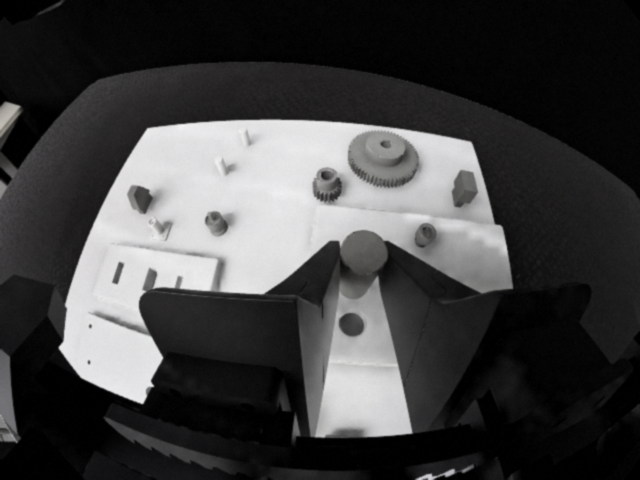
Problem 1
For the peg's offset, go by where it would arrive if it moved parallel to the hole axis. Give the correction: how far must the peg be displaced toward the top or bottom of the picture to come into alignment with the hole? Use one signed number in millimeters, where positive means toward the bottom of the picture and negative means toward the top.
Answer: +15.4 mm

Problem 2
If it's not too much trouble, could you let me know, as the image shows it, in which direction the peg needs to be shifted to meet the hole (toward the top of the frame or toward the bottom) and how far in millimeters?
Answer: Toward the bottom of the frame, 15.4 mm

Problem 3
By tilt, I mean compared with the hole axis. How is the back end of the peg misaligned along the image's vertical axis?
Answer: Tilted down

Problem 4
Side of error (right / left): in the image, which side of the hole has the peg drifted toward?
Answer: Left

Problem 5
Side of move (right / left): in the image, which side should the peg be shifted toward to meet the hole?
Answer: Right

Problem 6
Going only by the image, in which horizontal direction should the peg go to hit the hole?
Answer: Rightward
